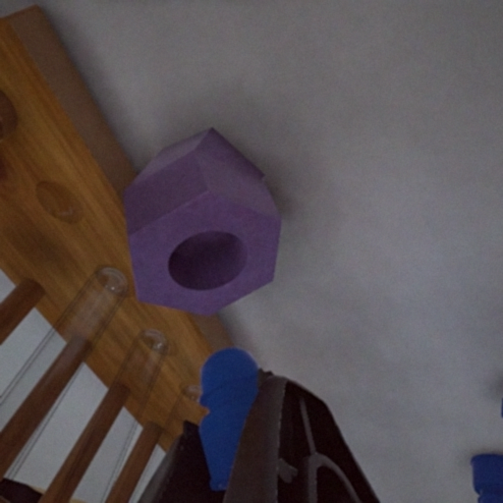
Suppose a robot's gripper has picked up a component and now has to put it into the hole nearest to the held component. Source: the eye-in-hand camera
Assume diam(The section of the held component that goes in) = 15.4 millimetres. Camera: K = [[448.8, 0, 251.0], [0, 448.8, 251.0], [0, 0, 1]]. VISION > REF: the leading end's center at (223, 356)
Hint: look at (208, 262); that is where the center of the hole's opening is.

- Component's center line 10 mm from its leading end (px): (241, 409)
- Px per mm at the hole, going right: 4.6
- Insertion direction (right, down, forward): [-0.26, -0.66, 0.70]
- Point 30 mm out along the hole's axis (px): (241, 379)
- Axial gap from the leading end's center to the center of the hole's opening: 24 mm
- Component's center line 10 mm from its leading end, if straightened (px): (236, 405)
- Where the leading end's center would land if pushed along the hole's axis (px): (199, 265)
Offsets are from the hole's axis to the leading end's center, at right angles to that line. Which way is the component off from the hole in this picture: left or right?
left
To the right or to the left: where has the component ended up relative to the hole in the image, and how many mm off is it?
To the left, 2 mm
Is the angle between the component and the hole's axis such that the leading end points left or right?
Left
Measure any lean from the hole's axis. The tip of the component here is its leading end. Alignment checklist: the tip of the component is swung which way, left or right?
left
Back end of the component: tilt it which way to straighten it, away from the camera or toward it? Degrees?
Toward the camera, 12°
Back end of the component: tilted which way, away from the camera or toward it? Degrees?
Away from the camera, 12°
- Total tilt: 12 deg
